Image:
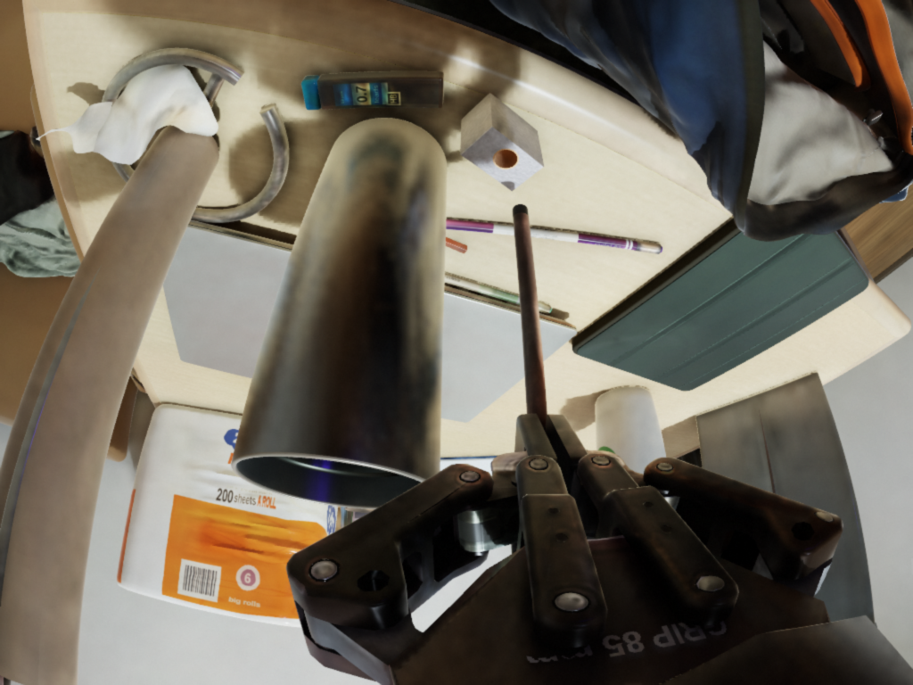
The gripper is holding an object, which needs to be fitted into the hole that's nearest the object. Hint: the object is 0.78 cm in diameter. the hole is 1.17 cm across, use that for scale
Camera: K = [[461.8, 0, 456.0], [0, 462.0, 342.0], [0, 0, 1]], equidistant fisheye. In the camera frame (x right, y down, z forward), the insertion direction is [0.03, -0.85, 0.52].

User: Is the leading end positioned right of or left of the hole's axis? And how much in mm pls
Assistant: Right, 4.6 mm
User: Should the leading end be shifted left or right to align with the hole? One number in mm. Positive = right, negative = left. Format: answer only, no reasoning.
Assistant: -4.6
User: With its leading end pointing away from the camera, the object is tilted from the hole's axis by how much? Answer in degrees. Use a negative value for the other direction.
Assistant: -3
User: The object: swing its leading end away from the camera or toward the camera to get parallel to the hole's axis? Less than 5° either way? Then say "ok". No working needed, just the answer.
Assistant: ok
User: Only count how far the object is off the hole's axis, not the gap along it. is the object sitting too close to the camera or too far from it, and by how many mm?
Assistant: too far from the camera, 18.4 mm
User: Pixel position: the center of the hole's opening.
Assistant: (505, 159)
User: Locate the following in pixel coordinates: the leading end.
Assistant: (519, 208)
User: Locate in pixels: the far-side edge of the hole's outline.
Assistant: (506, 168)
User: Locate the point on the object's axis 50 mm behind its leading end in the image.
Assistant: (527, 289)
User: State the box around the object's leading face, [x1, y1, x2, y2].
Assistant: [512, 203, 527, 213]
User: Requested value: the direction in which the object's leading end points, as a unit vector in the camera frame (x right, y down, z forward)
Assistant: [0.01, -0.88, 0.47]
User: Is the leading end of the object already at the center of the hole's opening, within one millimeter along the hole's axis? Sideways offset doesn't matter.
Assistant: No
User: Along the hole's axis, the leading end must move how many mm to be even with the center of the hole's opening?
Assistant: 18.1 mm
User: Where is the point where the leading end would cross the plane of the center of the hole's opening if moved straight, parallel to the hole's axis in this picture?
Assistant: (517, 186)
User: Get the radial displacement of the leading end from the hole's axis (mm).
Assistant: 19.0 mm
